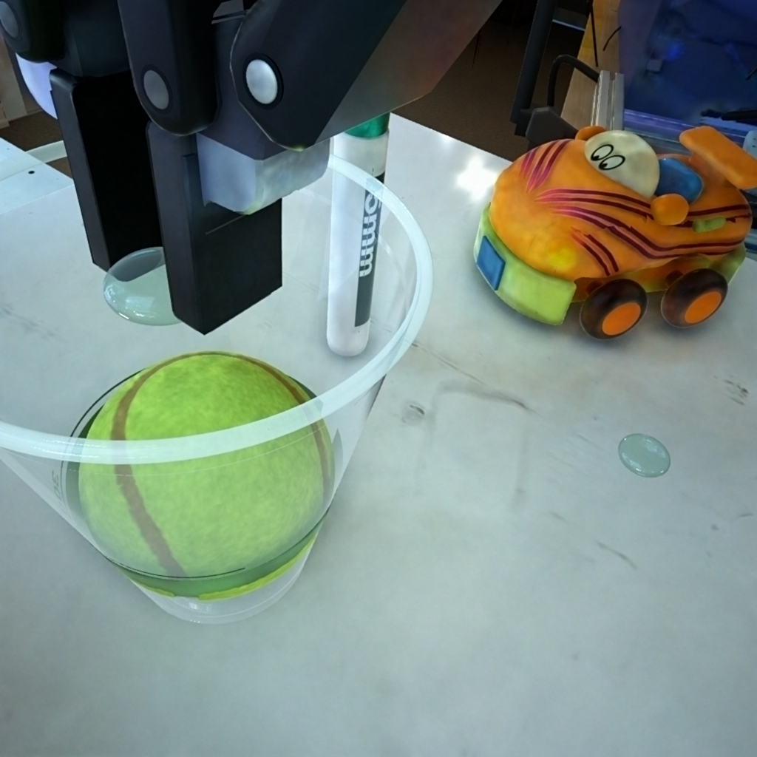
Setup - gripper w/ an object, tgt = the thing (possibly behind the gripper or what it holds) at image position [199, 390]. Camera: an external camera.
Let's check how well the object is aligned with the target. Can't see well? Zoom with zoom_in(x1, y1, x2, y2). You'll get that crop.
zoom_in(20, 190, 260, 430)
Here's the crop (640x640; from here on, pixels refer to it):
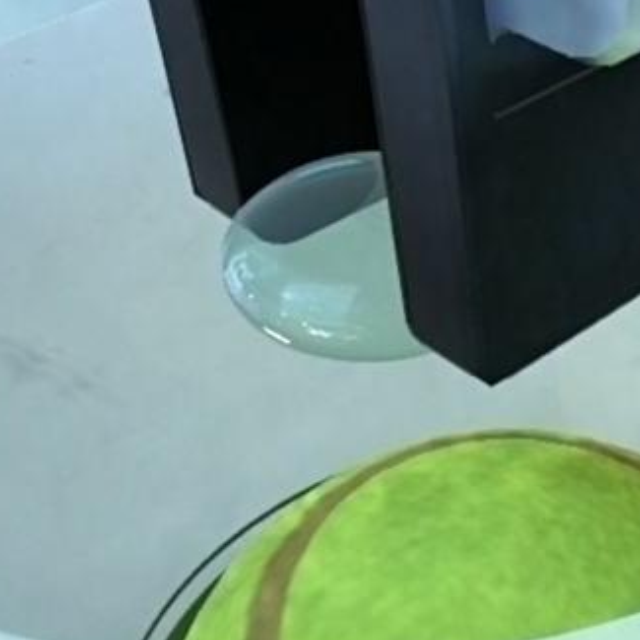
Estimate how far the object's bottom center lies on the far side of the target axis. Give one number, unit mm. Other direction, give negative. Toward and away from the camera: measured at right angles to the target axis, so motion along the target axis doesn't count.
-1.3
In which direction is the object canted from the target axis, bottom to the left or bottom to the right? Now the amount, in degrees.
1 degree left
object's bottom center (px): [383, 287]
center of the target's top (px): [478, 534]
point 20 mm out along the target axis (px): [449, 360]
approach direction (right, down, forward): [-0.09, 0.69, 0.72]
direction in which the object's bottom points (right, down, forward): [-0.11, 0.70, 0.70]
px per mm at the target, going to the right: 12.1
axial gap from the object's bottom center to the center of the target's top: 28.9 mm
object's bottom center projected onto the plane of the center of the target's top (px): [436, 553]
